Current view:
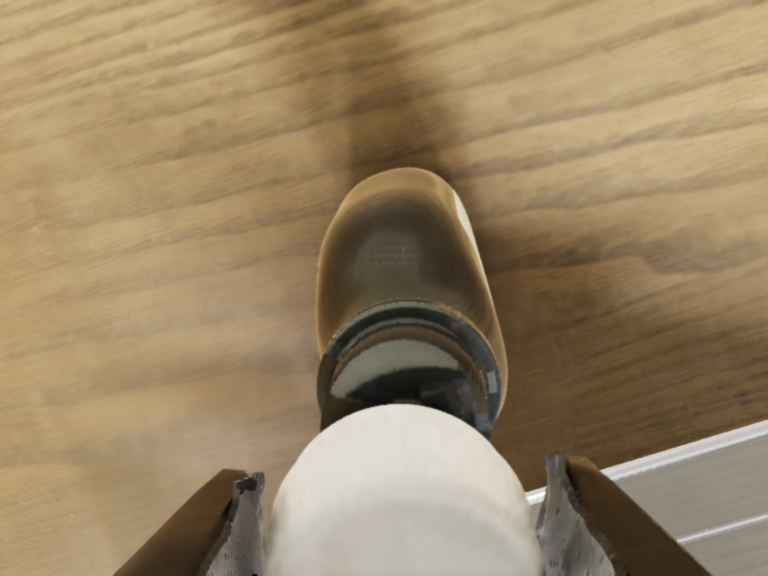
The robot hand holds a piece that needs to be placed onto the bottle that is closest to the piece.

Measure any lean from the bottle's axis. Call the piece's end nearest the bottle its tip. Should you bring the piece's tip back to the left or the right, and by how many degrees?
The right, 4°
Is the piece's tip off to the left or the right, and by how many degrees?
The left, 4°
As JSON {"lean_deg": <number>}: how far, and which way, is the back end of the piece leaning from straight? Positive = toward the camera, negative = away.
{"lean_deg": 3}
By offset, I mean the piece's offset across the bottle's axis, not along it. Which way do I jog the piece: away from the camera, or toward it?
toward
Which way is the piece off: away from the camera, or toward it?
away
